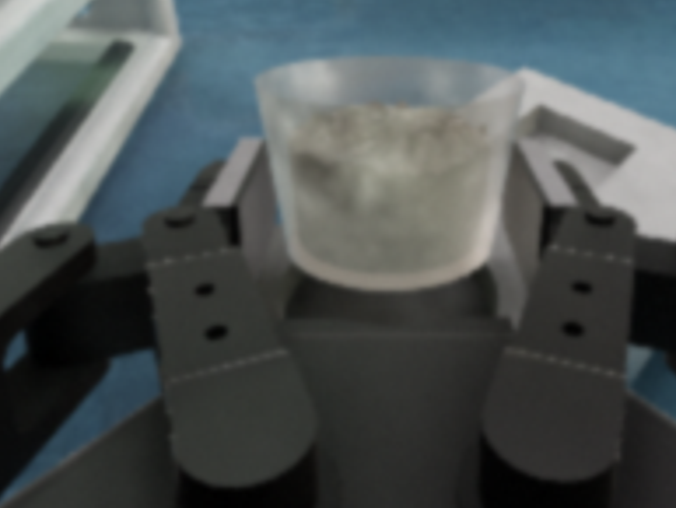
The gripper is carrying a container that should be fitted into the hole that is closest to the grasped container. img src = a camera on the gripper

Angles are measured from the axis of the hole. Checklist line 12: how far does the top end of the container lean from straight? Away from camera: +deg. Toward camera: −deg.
20°
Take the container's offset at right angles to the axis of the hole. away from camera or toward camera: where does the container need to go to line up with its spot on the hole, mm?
toward camera, 6.2 mm
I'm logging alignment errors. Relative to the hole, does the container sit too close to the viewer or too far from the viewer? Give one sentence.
It sits too far from the viewer.
